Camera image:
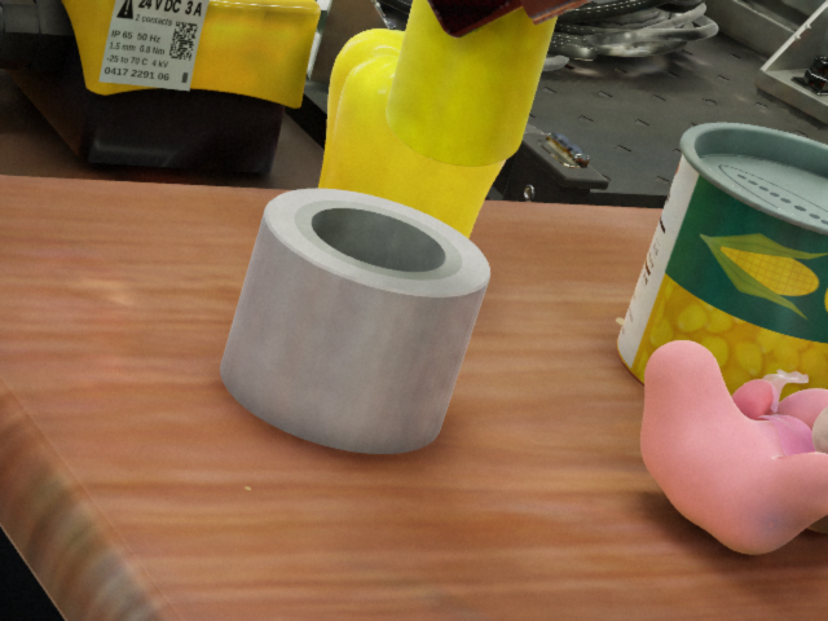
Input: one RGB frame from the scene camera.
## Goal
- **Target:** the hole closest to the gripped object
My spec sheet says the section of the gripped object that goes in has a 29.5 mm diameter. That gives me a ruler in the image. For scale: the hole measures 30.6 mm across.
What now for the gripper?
Tilt the gripped object's top 2° to the right and 15° away from the viewer, pivoting on its bottom. Shift the gripped object 0.008 m to the left and 0.007 m away from the viewer. Then guide it straight in.
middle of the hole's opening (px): (378, 239)
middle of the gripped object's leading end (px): (453, 125)
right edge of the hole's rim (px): (445, 260)
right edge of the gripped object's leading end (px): (521, 143)
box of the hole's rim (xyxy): [311, 208, 445, 271]
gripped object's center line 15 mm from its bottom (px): (469, 67)
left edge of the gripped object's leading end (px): (386, 106)
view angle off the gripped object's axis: 56°
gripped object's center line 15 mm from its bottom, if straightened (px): (473, 60)
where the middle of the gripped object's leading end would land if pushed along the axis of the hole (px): (410, 262)
